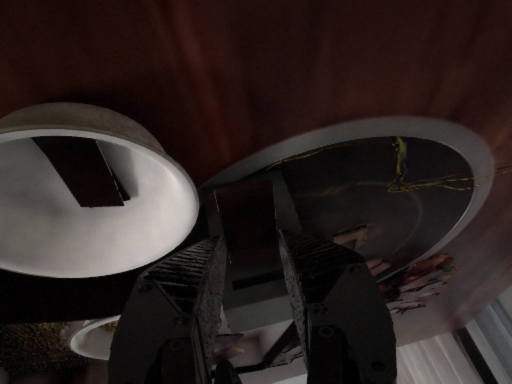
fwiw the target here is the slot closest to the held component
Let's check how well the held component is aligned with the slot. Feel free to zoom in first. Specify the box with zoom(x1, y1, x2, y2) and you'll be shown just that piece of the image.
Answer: zoom(170, 160, 340, 330)
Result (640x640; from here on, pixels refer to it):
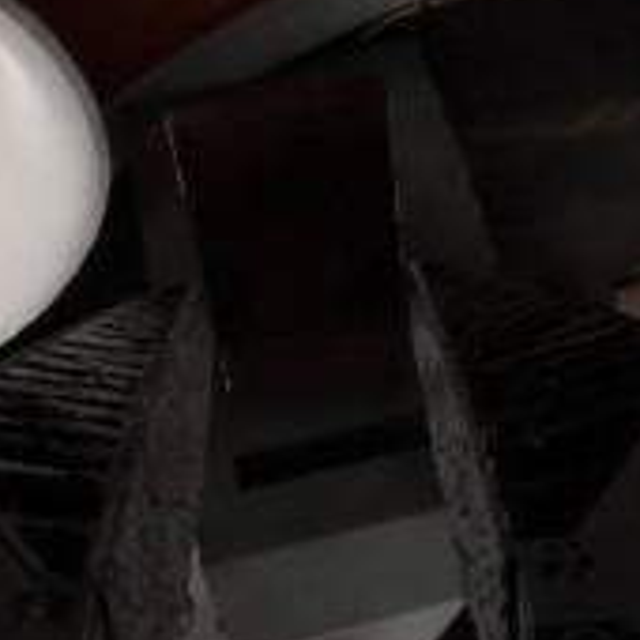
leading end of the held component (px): x=320, y=380
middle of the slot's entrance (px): x=335, y=449
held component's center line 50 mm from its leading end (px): x=283, y=132
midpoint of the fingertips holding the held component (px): x=308, y=299
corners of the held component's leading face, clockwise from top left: x=230, y=391, x=407, y=356, x=411, y=370, x=232, y=405
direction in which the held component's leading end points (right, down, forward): [0.08, 0.71, 0.70]
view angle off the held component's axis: 35°
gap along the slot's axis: 2.7 mm
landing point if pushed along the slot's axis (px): x=321, y=389
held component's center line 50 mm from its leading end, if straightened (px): x=294, y=179
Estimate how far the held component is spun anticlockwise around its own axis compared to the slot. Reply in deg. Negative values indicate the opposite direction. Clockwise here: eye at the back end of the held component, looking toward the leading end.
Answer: -3
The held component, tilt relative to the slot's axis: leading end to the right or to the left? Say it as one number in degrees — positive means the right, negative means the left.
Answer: 1
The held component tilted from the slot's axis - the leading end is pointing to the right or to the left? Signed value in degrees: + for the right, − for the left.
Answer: 1
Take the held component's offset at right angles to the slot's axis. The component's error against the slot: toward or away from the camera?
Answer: Away
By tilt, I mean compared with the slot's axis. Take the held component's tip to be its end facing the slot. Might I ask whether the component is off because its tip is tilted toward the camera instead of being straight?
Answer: Yes
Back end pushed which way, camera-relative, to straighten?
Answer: Toward the camera.
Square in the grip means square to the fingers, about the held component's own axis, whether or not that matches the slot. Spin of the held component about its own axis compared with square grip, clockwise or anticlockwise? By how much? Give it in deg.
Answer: anticlockwise, 7°
